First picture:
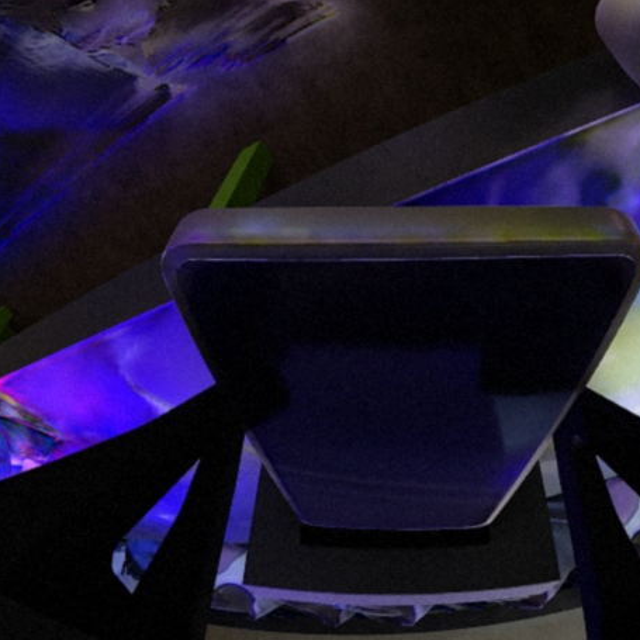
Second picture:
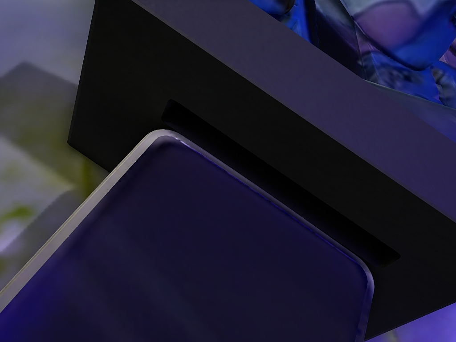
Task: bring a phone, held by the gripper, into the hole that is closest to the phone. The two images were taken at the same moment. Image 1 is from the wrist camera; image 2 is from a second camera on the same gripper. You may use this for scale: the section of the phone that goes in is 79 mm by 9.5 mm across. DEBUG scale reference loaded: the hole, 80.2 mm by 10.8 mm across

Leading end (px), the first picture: [395, 519]
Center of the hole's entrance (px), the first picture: [395, 536]
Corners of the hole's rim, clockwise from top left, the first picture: [301, 522], [488, 521], [490, 544], [298, 544]
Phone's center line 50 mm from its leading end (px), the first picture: [397, 484]
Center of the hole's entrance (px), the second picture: [278, 186]
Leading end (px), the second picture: [264, 202]
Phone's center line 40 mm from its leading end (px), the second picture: [210, 308]
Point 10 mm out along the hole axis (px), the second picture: [265, 209]
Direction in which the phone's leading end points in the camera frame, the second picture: [0.38, -0.60, 0.71]
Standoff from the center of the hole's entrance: 1.8 mm
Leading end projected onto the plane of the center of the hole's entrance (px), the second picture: [266, 198]
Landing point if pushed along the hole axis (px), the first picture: [395, 521]
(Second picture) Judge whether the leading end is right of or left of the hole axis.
Left
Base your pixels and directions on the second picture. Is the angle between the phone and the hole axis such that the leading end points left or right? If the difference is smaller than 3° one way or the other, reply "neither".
neither
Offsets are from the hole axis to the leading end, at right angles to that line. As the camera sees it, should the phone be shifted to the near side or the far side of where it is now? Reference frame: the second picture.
the near side
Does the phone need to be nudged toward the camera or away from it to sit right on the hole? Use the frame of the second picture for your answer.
Toward it
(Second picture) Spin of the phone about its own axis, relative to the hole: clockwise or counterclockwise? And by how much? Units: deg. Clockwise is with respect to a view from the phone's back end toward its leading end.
Clockwise, 1°
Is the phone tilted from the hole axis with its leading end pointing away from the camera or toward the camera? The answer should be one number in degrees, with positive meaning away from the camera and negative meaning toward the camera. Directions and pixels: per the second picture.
5
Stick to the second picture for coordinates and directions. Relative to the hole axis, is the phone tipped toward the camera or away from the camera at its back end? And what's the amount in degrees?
Toward, 5°
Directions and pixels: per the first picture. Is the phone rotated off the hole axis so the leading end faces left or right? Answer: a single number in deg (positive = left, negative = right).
0
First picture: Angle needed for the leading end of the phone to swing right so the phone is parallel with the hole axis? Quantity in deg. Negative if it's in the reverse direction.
0
